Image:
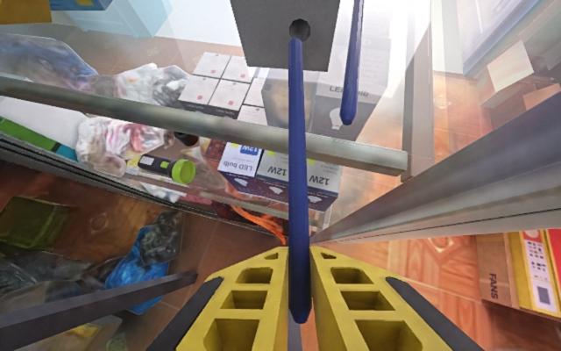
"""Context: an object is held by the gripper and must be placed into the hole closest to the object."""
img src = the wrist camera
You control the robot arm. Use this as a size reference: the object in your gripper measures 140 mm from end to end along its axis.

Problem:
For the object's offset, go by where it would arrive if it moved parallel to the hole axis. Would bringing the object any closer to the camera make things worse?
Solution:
Yes

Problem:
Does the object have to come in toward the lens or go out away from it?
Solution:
out

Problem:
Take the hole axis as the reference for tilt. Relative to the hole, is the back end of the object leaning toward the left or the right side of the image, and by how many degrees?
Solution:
Toward the right side, 12.2 degrees

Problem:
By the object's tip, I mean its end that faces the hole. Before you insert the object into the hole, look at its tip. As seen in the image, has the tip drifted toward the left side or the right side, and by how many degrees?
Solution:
The left side, 12.2 degrees

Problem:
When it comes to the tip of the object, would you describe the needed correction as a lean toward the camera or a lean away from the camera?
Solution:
Away

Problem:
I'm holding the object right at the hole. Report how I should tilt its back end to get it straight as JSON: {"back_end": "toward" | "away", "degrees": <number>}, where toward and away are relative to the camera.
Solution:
{"back_end": "toward", "degrees": 9.2}
